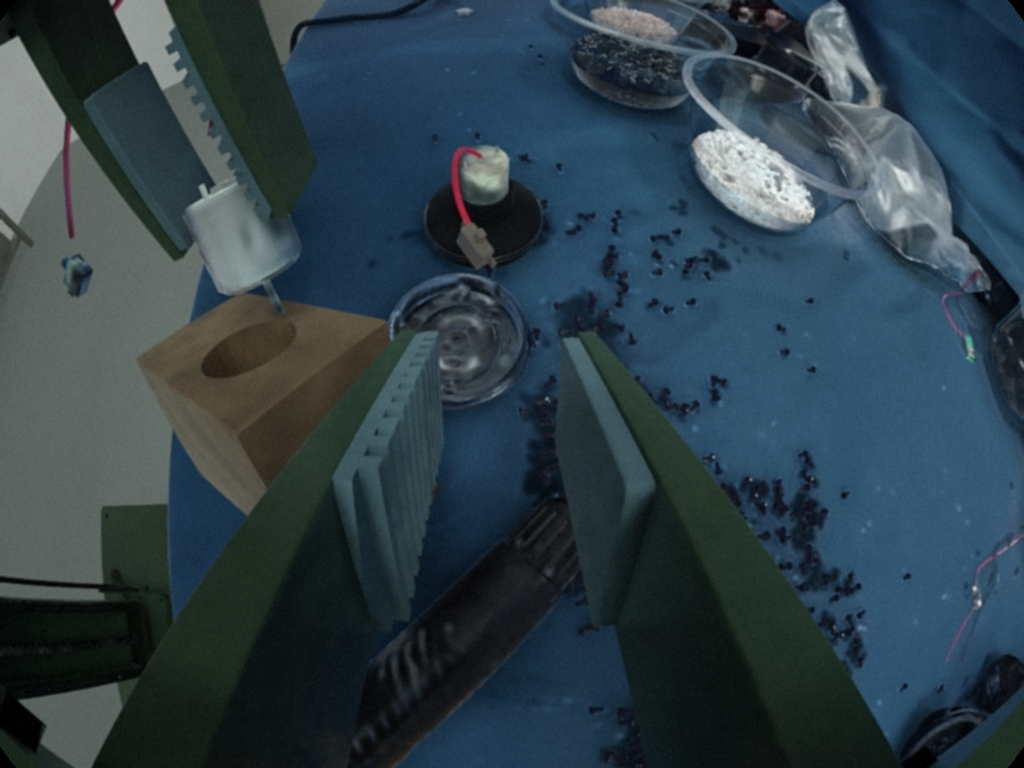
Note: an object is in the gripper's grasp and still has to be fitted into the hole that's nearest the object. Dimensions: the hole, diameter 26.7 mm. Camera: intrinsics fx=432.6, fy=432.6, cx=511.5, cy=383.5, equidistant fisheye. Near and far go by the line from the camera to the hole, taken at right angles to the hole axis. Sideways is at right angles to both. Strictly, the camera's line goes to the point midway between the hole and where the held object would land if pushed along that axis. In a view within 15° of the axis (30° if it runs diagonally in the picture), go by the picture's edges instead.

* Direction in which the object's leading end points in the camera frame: [0.17, 0.75, 0.64]
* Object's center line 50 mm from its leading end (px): x=206, y=135
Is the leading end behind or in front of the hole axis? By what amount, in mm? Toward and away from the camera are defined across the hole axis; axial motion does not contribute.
Behind, 7.4 mm
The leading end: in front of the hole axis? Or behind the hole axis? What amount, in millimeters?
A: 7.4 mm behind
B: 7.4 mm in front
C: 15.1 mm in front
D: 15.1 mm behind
A
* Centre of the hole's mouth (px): x=247, y=346
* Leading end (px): x=281, y=313
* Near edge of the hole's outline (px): x=253, y=369
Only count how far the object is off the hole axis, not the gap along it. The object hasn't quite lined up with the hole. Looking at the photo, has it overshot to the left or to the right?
It has overshot to the right.
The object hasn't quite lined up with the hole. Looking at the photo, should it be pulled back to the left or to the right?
It should be pulled back to the left.
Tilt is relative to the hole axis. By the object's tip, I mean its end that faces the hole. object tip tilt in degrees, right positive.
8
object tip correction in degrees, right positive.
-8
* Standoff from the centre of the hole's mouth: 2.1 mm
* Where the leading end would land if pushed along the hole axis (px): x=283, y=320
